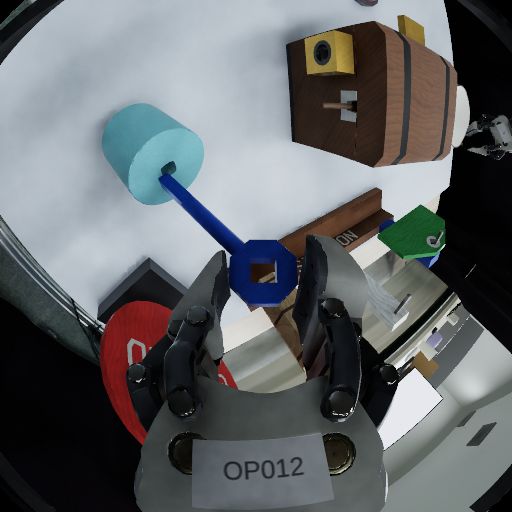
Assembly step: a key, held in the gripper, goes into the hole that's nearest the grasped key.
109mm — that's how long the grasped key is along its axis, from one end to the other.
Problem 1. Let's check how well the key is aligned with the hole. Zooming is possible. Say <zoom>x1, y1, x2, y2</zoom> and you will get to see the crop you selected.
<zoom>100, 120, 200, 220</zoom>
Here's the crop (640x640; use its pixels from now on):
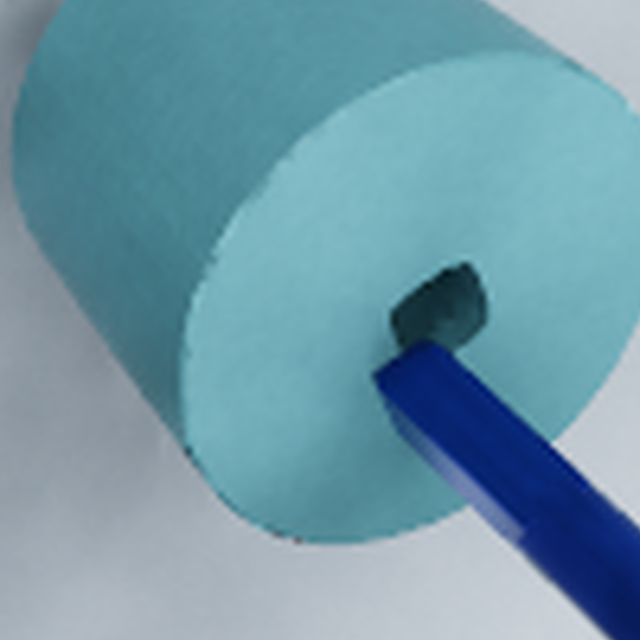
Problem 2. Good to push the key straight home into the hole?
No. Shift the key 7 mm up in the image. Then push it straight in.
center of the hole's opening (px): (441, 316)
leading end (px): (402, 374)
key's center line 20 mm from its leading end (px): (507, 473)
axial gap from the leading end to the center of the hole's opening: 2 mm
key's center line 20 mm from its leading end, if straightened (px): (501, 476)
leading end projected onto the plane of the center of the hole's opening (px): (391, 362)
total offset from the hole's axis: 7 mm
